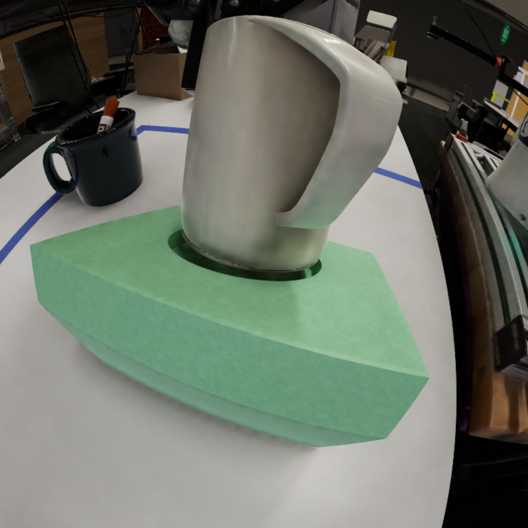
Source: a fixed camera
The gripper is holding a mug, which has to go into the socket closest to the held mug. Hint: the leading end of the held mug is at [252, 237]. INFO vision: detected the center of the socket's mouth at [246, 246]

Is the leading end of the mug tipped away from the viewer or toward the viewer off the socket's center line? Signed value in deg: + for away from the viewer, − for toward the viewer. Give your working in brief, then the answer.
If it were straight, the mug would be seen about 75° from end-on
It's seen about 68° from end-on
Its back end leans 75 - 68 = 7° toward the viewer, so its leading end points away from the viewer
Answer: 7
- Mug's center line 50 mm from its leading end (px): [270, 145]
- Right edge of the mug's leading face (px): [319, 249]
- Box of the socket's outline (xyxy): [168, 225, 321, 280]
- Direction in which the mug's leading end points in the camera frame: [-0.18, 0.87, 0.45]
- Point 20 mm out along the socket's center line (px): [252, 210]
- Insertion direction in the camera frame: [-0.19, 0.92, 0.35]
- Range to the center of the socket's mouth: 14.5 cm
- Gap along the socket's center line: 4.6 mm
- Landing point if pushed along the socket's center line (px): [251, 245]
